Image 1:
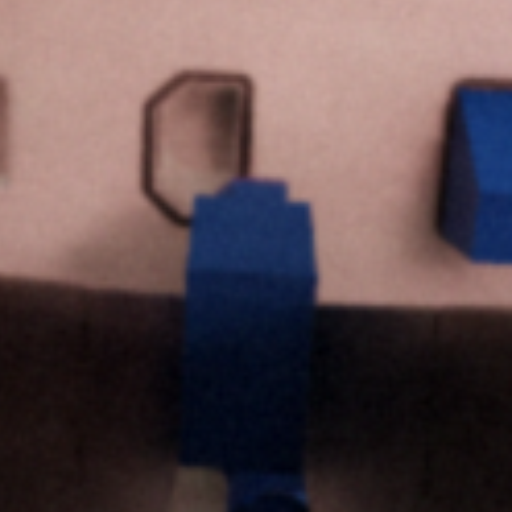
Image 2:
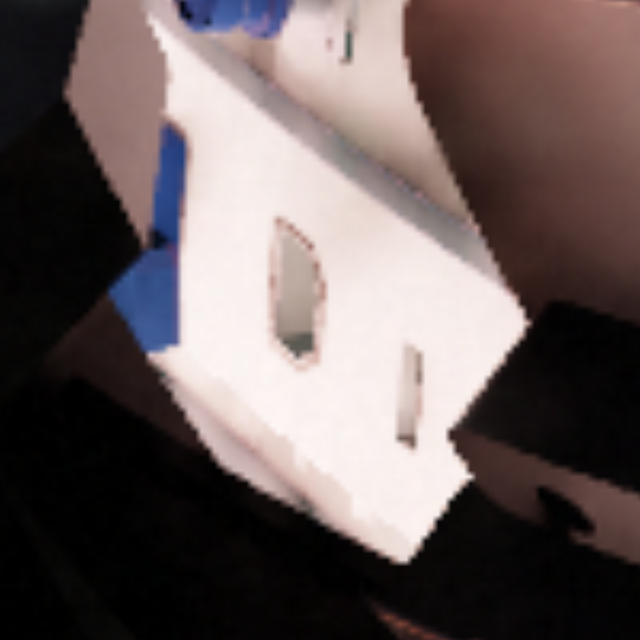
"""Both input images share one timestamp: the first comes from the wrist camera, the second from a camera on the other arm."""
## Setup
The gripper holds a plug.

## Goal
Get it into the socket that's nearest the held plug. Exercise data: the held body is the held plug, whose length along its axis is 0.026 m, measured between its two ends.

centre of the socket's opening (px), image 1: (196, 151)
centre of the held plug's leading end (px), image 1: (247, 245)
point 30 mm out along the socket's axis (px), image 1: (189, 281)
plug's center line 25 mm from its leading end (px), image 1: (245, 367)
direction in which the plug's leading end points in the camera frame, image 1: [0.08, -0.25, 0.97]
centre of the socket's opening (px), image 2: (295, 300)
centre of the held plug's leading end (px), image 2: (167, 290)
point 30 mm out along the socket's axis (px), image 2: (144, 322)
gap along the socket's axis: 0.021 m
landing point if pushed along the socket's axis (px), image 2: (272, 277)
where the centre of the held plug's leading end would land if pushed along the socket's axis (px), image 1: (245, 157)

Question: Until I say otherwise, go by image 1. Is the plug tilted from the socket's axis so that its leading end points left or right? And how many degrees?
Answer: right, 1°

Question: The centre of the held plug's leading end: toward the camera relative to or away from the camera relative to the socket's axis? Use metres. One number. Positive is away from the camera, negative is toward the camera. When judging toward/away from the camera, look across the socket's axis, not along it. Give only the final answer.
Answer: 0.001

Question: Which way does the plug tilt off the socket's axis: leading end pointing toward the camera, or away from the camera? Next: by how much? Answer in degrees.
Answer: away, 5°

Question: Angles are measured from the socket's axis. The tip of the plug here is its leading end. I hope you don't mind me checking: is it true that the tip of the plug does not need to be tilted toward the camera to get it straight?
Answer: No
